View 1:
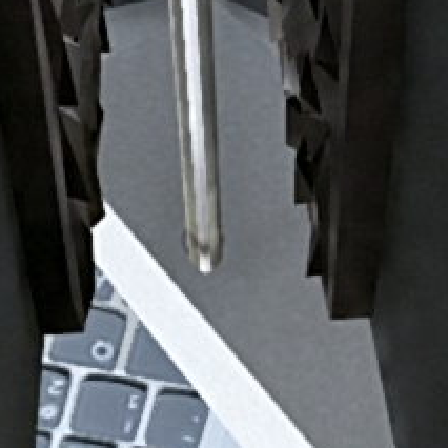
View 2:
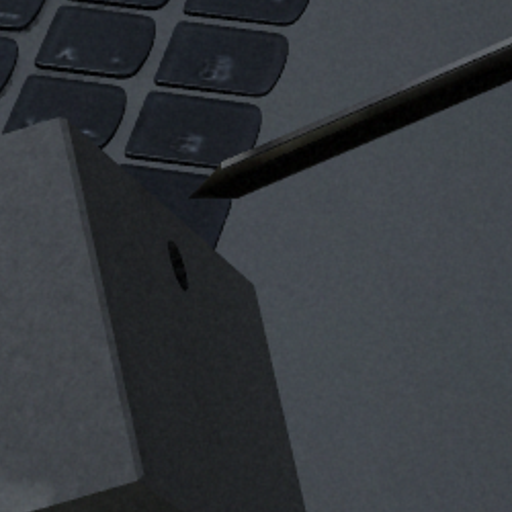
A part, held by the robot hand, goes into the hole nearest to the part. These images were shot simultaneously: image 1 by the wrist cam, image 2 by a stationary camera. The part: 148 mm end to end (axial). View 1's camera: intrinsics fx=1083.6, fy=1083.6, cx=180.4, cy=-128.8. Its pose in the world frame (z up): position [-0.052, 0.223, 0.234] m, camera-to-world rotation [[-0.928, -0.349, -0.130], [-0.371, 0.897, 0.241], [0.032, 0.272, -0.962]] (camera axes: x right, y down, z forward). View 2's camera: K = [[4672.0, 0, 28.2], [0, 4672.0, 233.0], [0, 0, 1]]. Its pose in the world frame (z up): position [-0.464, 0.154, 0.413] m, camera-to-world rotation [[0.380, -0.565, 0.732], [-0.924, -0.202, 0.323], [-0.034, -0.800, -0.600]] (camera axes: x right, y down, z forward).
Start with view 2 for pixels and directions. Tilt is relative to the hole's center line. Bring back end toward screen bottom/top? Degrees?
Toward screen bottom, 6°

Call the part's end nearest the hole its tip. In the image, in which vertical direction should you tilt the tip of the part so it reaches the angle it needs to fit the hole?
Up

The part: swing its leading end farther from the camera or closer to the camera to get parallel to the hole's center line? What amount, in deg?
farther, 1 degree

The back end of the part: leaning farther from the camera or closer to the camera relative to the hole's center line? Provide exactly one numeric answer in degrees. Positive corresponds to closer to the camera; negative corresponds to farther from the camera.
-1

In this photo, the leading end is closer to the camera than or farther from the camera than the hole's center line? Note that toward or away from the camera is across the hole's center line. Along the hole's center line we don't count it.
closer

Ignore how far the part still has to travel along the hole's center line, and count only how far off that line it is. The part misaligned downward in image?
No

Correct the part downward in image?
Yes
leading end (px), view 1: (207, 275)
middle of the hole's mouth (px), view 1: (202, 242)
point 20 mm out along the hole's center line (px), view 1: (209, 142)
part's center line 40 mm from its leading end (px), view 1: (194, 70)
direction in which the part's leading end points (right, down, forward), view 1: [0.05, 0.76, 0.64]
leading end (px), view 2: (187, 198)
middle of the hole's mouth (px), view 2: (177, 264)
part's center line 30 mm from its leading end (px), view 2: (445, 88)
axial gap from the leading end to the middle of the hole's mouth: 4.1 mm
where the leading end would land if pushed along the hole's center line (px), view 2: (151, 209)
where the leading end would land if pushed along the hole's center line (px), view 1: (205, 294)
